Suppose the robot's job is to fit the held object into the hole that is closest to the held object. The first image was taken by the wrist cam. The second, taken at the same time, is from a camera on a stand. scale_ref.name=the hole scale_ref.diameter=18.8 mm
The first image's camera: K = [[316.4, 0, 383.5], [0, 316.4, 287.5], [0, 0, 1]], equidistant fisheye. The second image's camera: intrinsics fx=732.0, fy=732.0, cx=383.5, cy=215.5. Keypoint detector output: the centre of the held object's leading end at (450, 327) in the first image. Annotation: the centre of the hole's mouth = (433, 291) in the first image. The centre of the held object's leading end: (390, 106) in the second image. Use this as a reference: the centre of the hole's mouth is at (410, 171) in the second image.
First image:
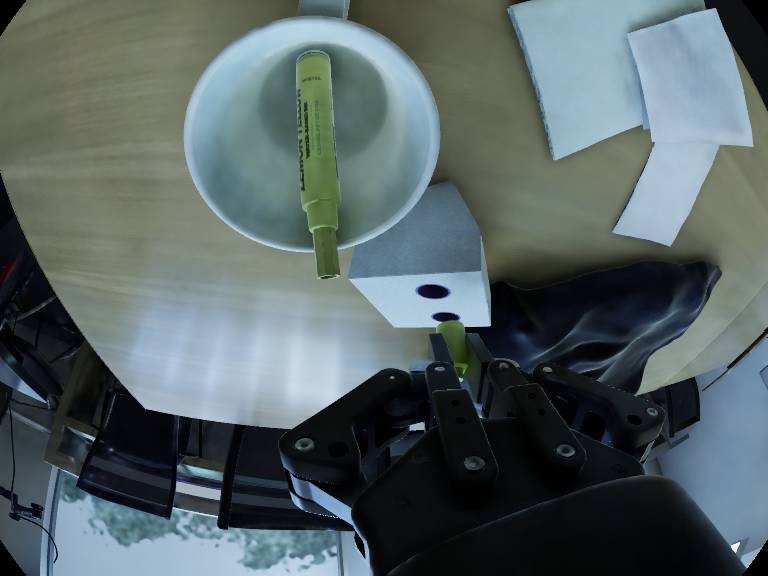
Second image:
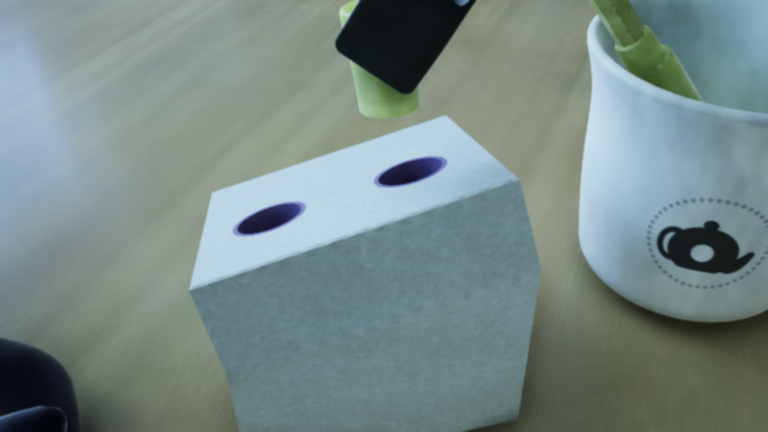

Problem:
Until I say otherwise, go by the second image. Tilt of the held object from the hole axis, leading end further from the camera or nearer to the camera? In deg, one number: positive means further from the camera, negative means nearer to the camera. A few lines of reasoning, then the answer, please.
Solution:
Leading end at (390, 106)
10 mm back along its center line: (385, 69)
If it were straight, that would be at (378, 69)
The difference has a component of 1.1 px nearer to the camera
At about 0.7 px/mm, that's 1.1 / 0.7 = 1.6 mm
Its tail end leans asin(1.6 / 10) = 9° that way, so its leading end points further from the camera
=> +9

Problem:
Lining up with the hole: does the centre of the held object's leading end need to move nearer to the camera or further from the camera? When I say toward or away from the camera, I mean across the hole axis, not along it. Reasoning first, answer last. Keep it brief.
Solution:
The second image: leading end at (390, 106), hole at (410, 171)
The first image: leading end at (450, 327), hole at (433, 291)
Let g be the gap along the axis, d the offset away from the second image's camera, and s the offset to the right in the second image
s ≈ -0.2 mm
In the second image it looks 17.5 mm out along the axis: 0.95 g + 0.31 d = 17.5
In the first image it looks 11.4 mm across the axis (right is positive): -0.99 d - 0.16 s = 11.4
Solving: g = 22.2 mm, d = -11.5 mm
=> Further

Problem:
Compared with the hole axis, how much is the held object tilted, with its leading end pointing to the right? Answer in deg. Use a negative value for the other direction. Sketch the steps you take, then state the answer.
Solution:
Leading end at (390, 106)
10 mm back along its center line: (385, 69)
If it were straight, that would be at (378, 69)
The difference has a component of 6.3 px to the right
At about 3.99 px/mm, that's 6.3 / 3.99 = 1.6 mm
Its tail end leans asin(1.6 / 10) = 9° that way, so its leading end points to the left
=> -9
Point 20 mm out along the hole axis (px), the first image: (430, 323)
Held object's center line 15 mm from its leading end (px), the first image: (452, 351)
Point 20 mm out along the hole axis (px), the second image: (390, 104)
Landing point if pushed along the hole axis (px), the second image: (413, 184)
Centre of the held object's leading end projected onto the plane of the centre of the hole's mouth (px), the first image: (452, 292)

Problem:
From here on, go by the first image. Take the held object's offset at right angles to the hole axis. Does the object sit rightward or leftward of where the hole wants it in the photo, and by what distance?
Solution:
Rightward, 11.4 mm

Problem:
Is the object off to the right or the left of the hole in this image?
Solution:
The right
